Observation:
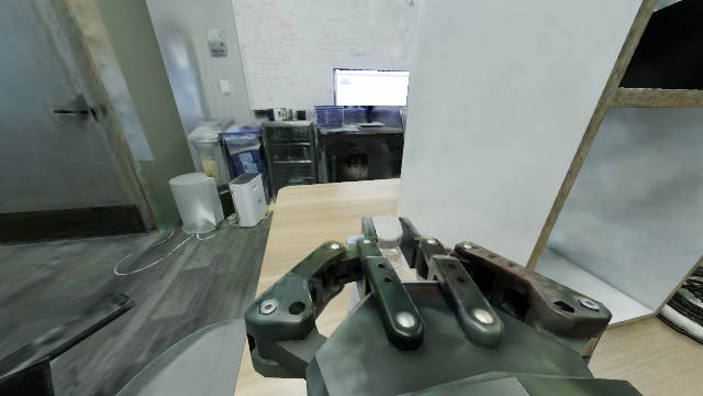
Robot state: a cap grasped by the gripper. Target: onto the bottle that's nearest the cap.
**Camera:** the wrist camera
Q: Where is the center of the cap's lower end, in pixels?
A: (384, 236)
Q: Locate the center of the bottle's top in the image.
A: (389, 246)
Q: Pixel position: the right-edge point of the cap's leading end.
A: (401, 239)
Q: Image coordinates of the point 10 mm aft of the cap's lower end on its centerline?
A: (386, 227)
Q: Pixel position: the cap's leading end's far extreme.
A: (386, 224)
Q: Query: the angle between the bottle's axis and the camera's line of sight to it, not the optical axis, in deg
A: 54 deg
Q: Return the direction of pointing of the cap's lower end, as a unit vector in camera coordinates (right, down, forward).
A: [-0.03, 0.76, 0.65]
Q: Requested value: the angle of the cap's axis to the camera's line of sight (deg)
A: 40 deg
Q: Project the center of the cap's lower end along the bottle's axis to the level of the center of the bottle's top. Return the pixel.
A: (383, 248)
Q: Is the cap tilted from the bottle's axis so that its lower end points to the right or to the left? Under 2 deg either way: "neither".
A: Left
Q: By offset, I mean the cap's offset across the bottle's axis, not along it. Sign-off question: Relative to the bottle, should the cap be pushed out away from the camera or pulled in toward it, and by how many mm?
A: Out away from the camera, 2.6 mm
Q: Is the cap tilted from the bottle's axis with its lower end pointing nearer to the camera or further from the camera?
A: Further
